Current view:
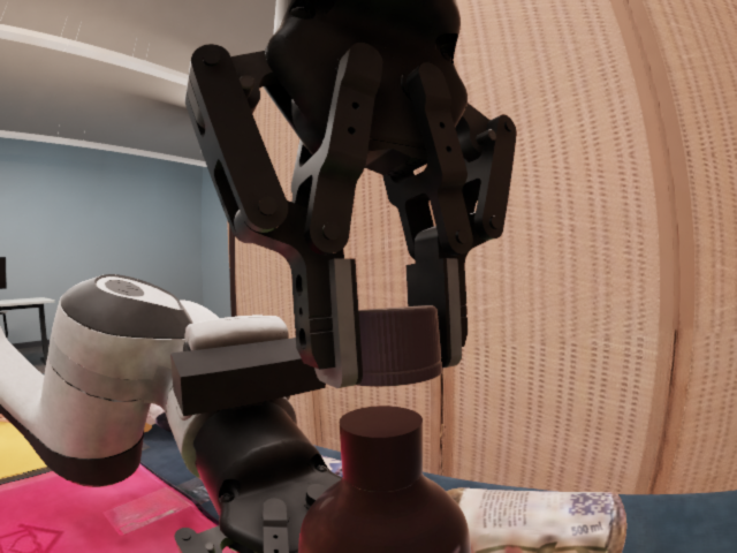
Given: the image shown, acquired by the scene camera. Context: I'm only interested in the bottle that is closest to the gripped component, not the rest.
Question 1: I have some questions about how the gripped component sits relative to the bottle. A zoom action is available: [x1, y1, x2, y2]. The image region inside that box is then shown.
[290, 240, 490, 440]
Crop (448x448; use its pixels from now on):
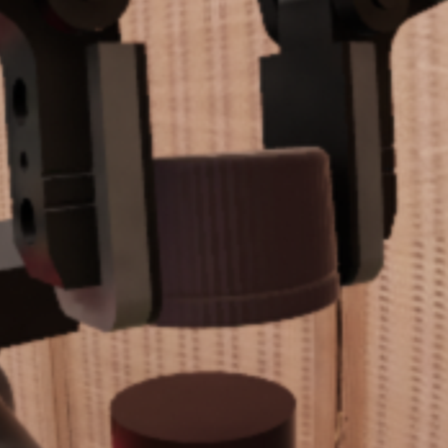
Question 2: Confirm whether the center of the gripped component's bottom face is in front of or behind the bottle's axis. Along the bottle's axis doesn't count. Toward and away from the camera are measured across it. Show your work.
Leading end at (229, 306), bottle at (202, 402)
Gap along the axis ≈ 14.2 mm
Pushed straight on, it lands at (230, 394)
Its miss has a component of 7.7 px away from the viewer
Scale that way ≈ 2.53 px/mm
Offset = 7.7 / 2.53 = 3.0 mm
Final answer: behind
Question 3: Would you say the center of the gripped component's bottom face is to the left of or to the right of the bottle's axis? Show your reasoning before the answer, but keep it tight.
Leading end at (229, 306), bottle at (202, 402)
Gap along the axis ≈ 14.2 mm
Pushed straight on, it lands at (230, 394)
Its miss has a component of 27.7 px to the right
Scale that way ≈ 6.66 px/mm
Offset = 27.7 / 6.66 = 4.2 mm
Final answer: right
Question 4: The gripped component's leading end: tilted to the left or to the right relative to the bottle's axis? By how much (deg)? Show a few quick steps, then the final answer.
Leading end at (229, 306)
20 mm back along its center line: (220, 173)
If it were straight, that would be at (226, 174)
The difference has a component of 6.1 px to the left
At about 6.87 px/mm, that's 6.1 / 6.87 = 0.9 mm
Its upper end leans asin(0.9 / 20) = 3° that way, so its leading end points to the right
Final answer: 3° right
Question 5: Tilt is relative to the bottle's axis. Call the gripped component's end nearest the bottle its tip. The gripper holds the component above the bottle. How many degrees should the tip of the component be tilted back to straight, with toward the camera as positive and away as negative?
-5°
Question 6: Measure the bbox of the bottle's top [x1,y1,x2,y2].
[109, 370, 296, 442]
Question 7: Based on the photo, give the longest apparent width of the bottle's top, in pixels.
187
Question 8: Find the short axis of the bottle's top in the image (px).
72
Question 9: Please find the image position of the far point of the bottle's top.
(203, 369)
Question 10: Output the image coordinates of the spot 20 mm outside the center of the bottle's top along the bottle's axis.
(200, 274)
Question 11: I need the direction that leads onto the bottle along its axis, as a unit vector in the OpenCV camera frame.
[0.03, 1.00, 0.03]
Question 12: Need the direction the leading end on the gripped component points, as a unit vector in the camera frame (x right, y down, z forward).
[0.07, 1.00, -0.07]
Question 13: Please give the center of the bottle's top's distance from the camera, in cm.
13.0 cm
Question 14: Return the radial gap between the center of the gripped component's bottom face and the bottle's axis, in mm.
5.2
